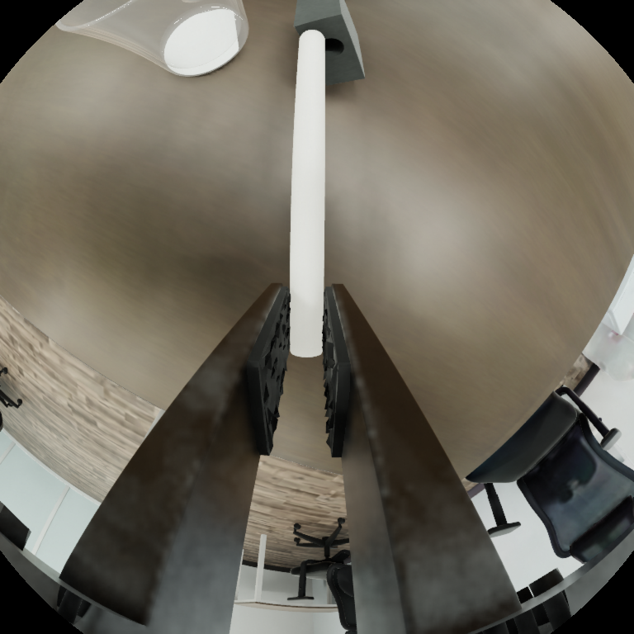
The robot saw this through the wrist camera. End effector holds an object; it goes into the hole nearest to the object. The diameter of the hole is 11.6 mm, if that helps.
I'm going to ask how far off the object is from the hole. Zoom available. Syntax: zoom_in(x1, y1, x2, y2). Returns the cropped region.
zoom_in(270, 0, 390, 120)
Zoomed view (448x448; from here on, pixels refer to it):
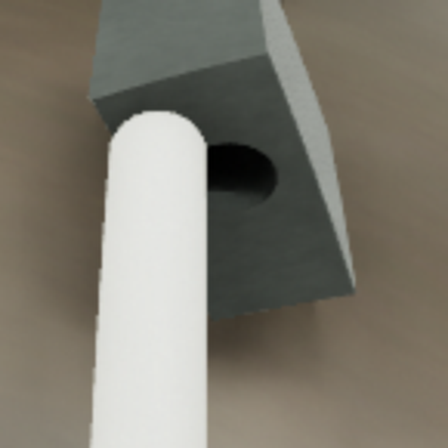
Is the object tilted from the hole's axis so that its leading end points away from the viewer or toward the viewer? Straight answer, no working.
toward
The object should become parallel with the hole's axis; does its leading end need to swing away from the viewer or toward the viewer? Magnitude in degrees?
10° away
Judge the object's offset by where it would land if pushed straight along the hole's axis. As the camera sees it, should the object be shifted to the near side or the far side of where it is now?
the far side
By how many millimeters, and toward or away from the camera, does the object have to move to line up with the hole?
8.3 mm away from the camera.
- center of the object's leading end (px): (158, 134)
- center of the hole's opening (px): (229, 178)
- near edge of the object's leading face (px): (156, 106)
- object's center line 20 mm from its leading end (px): (154, 239)
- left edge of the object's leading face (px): (116, 135)
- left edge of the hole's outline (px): (181, 178)
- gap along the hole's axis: 1.5 mm
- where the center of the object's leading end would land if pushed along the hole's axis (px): (158, 128)
